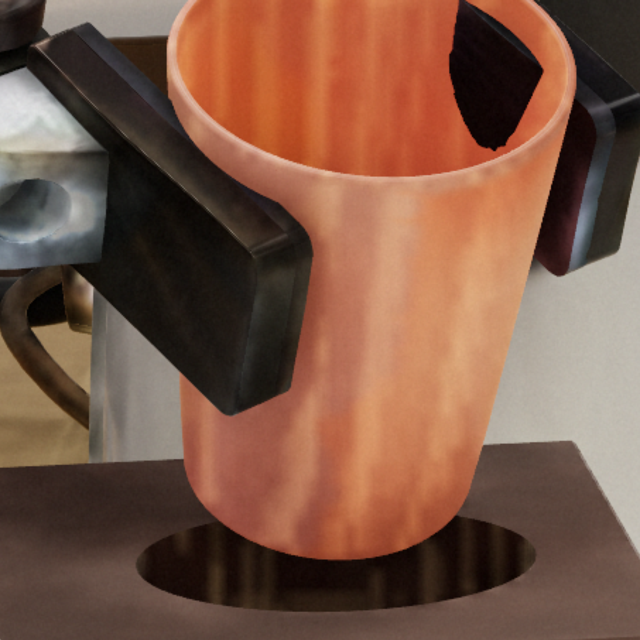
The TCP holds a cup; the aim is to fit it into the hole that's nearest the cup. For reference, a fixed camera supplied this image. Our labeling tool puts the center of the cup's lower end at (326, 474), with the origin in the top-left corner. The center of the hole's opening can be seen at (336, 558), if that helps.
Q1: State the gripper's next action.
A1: Swing the cup's rear end 6.2° left and 24.7° to the far side, pivoting on its bottom. Then slide it straight in.
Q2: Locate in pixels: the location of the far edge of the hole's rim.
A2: (334, 508)
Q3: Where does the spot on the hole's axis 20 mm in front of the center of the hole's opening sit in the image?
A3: (331, 370)
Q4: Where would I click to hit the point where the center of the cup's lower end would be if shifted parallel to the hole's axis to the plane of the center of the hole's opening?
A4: (328, 557)
